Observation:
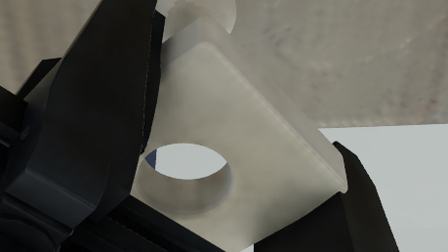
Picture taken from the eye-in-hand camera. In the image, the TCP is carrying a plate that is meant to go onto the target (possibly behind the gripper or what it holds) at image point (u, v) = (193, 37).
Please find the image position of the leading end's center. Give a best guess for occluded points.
(187, 145)
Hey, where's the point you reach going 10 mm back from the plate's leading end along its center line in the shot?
(185, 181)
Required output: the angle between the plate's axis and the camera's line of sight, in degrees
42 degrees
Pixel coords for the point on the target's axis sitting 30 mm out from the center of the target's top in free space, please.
(190, 132)
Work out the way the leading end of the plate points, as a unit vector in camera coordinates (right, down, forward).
[-0.03, -0.56, 0.83]
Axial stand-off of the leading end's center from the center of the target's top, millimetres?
33.5 mm
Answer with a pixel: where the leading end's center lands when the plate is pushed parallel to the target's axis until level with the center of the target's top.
(191, 36)
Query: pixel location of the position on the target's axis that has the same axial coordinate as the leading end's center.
(190, 145)
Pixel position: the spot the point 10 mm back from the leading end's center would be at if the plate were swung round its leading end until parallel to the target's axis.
(186, 185)
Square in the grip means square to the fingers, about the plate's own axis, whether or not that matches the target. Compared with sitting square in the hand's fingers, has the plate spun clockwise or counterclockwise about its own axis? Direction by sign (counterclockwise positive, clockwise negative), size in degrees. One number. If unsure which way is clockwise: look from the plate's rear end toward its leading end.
-9
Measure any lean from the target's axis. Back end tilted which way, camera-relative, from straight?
Toward the camera.
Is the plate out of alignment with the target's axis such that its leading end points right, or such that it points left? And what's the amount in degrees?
Right, 1 degree
